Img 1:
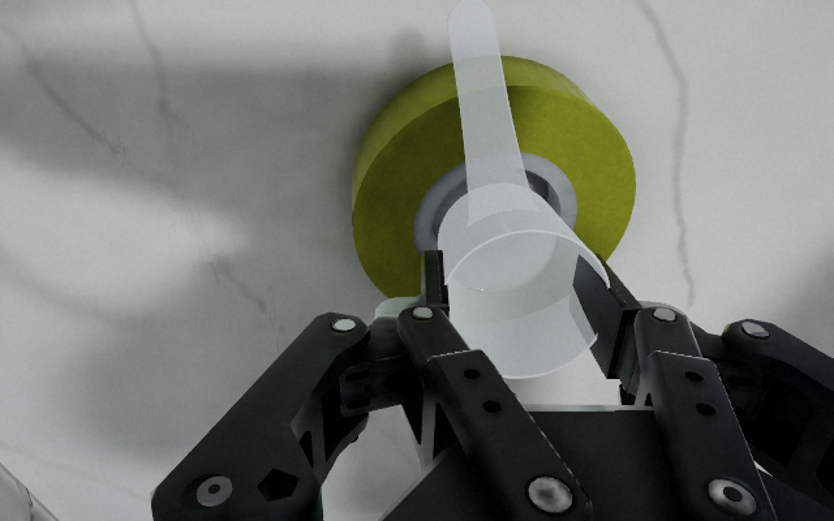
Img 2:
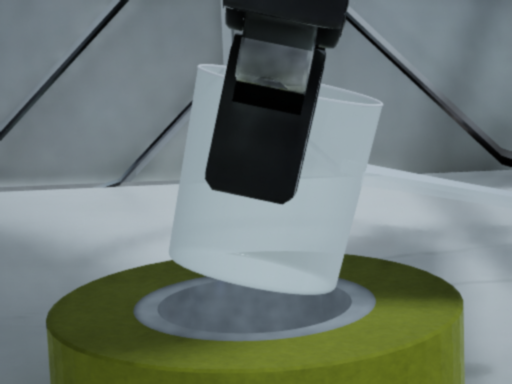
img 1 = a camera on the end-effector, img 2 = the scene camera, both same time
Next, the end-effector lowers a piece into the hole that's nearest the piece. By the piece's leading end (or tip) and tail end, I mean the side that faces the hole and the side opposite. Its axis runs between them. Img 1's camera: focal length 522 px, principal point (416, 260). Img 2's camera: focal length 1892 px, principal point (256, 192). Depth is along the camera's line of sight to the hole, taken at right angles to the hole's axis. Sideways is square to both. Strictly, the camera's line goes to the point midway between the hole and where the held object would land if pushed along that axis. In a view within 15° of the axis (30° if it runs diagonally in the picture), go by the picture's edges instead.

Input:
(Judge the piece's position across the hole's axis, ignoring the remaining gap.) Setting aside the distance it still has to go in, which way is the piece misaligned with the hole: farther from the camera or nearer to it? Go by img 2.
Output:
Farther
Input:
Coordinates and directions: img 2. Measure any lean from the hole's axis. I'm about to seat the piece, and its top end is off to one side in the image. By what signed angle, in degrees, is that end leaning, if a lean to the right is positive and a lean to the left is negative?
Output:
14°
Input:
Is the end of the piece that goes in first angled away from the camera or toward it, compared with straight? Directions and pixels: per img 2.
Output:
toward
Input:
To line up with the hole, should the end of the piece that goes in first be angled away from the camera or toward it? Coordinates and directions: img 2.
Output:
away
